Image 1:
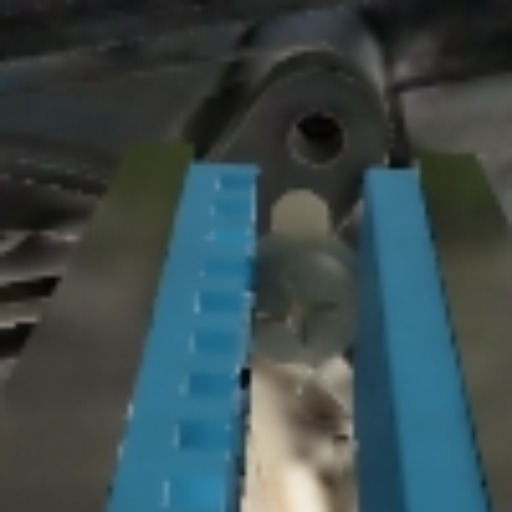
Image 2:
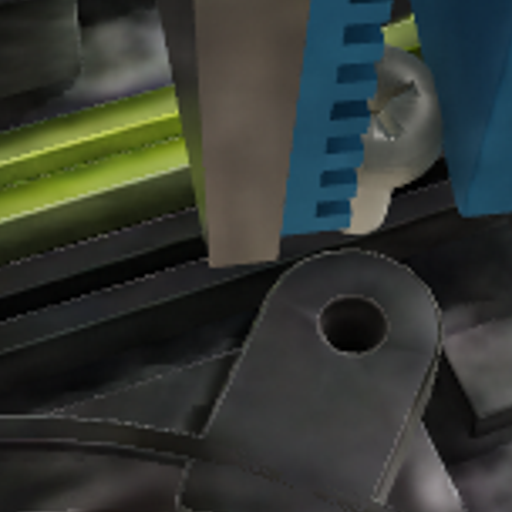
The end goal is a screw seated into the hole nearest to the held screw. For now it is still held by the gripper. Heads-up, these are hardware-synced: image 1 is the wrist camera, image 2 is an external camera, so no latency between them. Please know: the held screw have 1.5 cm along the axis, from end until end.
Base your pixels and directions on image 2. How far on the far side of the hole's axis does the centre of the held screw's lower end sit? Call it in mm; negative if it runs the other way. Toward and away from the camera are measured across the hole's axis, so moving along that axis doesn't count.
-1
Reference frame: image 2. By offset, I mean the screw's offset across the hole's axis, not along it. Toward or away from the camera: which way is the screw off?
Toward the camera
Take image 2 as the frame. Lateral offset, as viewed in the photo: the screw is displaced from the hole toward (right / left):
Left
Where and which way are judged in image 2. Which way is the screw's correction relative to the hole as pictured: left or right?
Right
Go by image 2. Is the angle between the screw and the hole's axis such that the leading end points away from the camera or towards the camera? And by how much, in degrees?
Away, 4°
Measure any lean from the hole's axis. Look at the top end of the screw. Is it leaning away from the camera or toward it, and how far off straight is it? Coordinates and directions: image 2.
Toward the camera, 4 degrees
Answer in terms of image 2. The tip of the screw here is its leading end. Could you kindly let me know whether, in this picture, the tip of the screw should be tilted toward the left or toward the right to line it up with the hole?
The tip should be tilted toward the right.
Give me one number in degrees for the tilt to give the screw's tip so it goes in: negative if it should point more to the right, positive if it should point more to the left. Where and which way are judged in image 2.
-2°
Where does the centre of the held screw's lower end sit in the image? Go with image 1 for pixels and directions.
(300, 215)
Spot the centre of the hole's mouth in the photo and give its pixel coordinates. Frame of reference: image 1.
(317, 139)
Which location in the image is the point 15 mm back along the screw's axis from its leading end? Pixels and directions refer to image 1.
(298, 309)
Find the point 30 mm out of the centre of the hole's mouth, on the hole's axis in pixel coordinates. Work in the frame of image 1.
(313, 263)
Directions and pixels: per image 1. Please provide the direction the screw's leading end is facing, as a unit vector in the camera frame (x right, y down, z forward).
[-0.01, -0.37, 0.93]
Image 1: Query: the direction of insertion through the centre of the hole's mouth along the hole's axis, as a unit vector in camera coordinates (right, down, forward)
[0.00, -0.30, 0.95]
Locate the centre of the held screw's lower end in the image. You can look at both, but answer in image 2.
(353, 207)
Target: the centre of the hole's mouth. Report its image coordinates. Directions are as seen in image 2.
(353, 324)
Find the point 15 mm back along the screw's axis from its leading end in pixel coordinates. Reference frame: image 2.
(374, 102)
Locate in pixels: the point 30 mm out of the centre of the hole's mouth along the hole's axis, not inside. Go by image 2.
(378, 108)
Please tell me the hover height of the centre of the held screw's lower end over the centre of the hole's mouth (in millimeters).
19 mm
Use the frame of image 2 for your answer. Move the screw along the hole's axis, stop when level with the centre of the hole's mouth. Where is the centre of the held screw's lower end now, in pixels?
(340, 334)
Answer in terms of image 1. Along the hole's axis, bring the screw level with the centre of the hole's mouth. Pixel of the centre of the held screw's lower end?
(305, 145)
